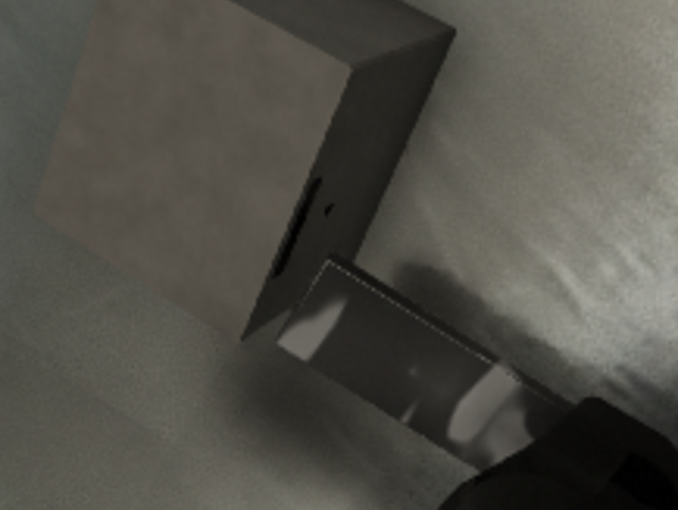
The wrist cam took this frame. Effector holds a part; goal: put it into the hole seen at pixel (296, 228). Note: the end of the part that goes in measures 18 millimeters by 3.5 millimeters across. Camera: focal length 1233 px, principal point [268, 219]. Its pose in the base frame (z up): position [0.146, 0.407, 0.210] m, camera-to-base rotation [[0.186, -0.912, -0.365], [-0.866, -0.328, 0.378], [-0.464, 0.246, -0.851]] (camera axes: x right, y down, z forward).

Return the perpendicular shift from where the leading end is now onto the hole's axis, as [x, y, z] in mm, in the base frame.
[5.5, -1.0, -8.1]
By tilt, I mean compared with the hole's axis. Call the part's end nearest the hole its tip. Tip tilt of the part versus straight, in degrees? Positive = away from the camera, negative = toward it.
-15°
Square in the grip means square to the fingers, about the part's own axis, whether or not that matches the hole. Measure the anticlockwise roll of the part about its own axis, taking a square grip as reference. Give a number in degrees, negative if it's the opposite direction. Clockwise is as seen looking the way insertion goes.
-1
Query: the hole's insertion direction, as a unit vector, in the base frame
[0.18, 0.98, 0.00]
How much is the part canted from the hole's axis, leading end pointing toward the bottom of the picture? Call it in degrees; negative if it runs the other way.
-1
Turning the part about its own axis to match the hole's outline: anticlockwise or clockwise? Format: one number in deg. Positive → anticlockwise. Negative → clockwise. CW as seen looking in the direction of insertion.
0
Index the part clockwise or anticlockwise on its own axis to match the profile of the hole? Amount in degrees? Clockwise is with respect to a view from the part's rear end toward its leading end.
0°
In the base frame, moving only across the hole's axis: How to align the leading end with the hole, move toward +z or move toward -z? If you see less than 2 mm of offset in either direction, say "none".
-z
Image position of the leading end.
[301, 296]
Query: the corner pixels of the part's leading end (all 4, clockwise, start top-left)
[332, 247], [326, 256], [271, 343], [277, 333]
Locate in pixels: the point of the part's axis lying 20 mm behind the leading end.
[412, 366]
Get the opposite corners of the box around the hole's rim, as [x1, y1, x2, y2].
[270, 175, 323, 280]
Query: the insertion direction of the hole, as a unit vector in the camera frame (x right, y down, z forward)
[-0.82, -0.49, 0.30]
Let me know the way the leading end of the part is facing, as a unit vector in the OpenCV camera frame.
[-0.85, -0.53, 0.05]
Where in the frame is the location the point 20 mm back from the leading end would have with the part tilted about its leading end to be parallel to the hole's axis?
[412, 364]
